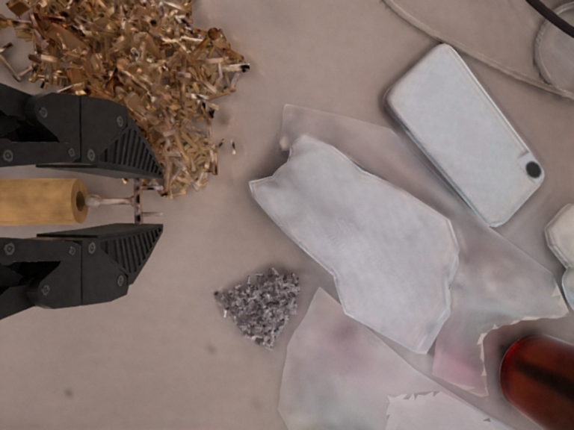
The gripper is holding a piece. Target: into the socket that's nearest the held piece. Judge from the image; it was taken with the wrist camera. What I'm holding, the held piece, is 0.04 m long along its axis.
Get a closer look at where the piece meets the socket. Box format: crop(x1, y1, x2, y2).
crop(50, 160, 150, 260)
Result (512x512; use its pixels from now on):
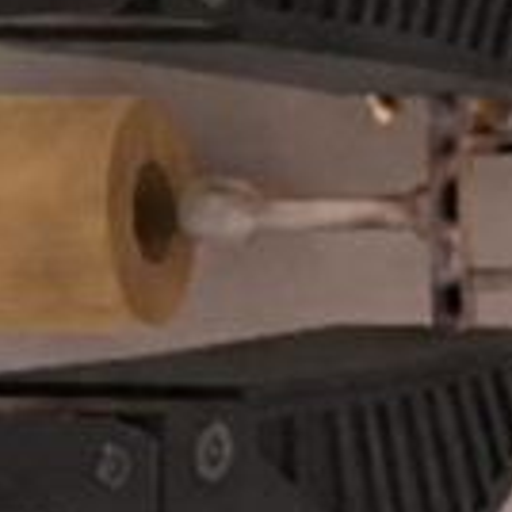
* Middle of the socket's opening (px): [154, 212]
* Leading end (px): [186, 213]
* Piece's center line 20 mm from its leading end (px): [384, 212]
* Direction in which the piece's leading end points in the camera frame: [-0.99, 0.02, -0.17]
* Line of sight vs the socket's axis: 70 deg
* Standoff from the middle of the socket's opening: 4 mm
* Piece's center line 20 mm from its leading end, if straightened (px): [385, 211]
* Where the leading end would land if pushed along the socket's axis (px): [147, 214]
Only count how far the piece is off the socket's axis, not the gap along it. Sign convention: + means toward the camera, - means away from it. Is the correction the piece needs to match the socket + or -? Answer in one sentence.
The correction is -.
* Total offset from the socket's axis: 2 mm
